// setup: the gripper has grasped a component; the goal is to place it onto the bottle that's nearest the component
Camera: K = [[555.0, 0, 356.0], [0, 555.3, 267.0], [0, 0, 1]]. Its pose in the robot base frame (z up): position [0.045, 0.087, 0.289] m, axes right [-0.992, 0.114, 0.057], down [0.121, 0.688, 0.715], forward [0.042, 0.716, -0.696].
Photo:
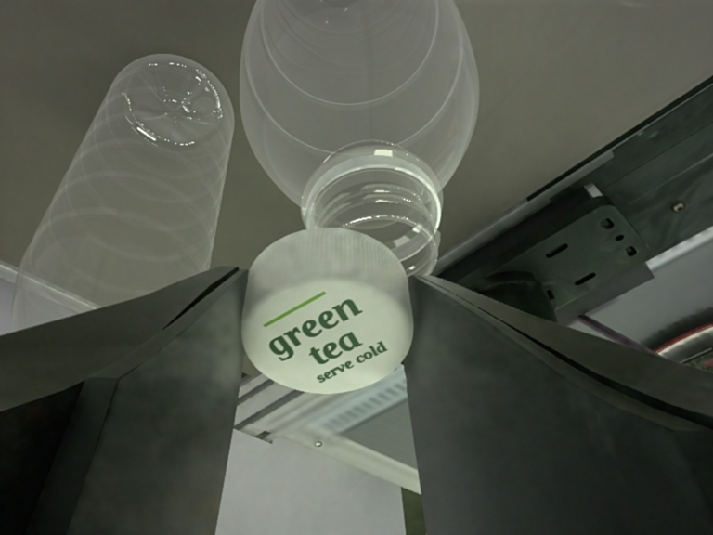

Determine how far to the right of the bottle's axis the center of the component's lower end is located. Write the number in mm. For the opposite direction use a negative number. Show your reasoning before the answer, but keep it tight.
Leading end at x=327, y=293, bottle at x=378, y=260
Gap along the axis ≈ 10.9 mm
Pushed straight on, it lands at x=326, y=252
Its miss has a component of 51.3 px left
Scale that way ≈ 4.9 px/mm
Offset = 51.3 / 4.9 = 10.5 mm
Final answer: -10.5

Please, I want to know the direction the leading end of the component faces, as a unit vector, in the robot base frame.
[0.01, 0.12, -0.99]

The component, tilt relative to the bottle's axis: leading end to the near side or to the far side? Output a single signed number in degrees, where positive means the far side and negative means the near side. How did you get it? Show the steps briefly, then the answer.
Leading end at x=327, y=293
10 mm back along its center line: x=327, y=331
If it were straight, that would be at x=328, y=336
The difference has a component of 4.2 px to the near side
At about 3.52 px/mm, that's 4.2 / 3.52 = 1.2 mm
Its rear end leans asin(1.2 / 10) = 7° that way, so its leading end points to the far side
Final answer: +7

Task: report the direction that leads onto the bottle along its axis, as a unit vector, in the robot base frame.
[0.00, 0.00, -1.00]

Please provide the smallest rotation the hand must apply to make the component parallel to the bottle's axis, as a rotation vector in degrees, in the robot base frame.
[-7, 0, 0]

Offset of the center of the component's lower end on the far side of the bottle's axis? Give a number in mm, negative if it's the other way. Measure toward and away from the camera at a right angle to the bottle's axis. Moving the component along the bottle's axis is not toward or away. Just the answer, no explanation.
-3.2

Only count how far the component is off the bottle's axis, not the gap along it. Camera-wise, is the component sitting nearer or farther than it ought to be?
nearer

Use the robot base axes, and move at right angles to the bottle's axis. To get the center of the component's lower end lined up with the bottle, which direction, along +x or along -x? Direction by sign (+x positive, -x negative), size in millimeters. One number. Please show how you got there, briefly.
Move right ≈ 10.5 mm, along [-1.00, 0.07, 0.00]
Move to the far side ≈ 3.2 mm, along [0.07, 1.00, 0.00]
x: 10.5 × -1.0 + 3.2 × 0.07 = -10.3 mm
Final answer: -10.3

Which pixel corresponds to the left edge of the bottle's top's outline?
x=317, y=264

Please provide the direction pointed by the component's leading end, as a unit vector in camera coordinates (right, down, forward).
[-0.05, -0.63, 0.78]

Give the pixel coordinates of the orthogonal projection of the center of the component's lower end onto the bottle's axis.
x=383, y=300
